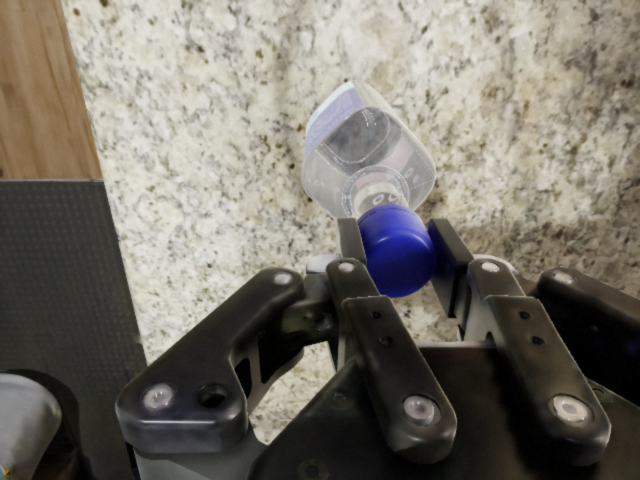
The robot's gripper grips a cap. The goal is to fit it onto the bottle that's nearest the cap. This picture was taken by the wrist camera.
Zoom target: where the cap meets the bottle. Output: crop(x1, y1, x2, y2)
crop(320, 180, 450, 310)
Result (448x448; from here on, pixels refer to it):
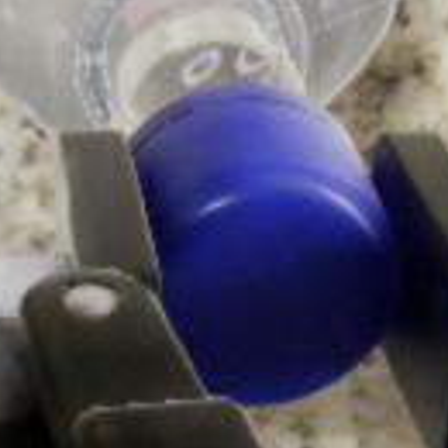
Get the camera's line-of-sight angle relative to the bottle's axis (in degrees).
25.0 deg
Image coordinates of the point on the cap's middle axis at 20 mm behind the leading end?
[261, 293]
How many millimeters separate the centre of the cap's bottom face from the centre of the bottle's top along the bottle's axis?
19 mm
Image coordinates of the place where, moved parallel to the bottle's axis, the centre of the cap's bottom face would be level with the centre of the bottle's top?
[211, 134]
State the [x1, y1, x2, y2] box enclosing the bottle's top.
[111, 29, 310, 210]
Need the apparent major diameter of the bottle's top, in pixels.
200 px
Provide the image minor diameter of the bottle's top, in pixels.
178 px
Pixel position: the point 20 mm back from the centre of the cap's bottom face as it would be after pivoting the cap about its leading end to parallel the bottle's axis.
[260, 286]
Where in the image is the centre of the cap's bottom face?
[232, 201]
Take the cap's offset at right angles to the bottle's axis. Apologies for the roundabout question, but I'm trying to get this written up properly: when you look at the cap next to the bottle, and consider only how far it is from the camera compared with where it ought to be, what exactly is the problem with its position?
It's too far from the camera
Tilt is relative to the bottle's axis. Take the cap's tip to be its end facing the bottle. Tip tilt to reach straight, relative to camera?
2.6° away from the camera.
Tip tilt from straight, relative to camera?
2.6° toward the camera.
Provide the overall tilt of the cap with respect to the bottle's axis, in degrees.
2.6 deg
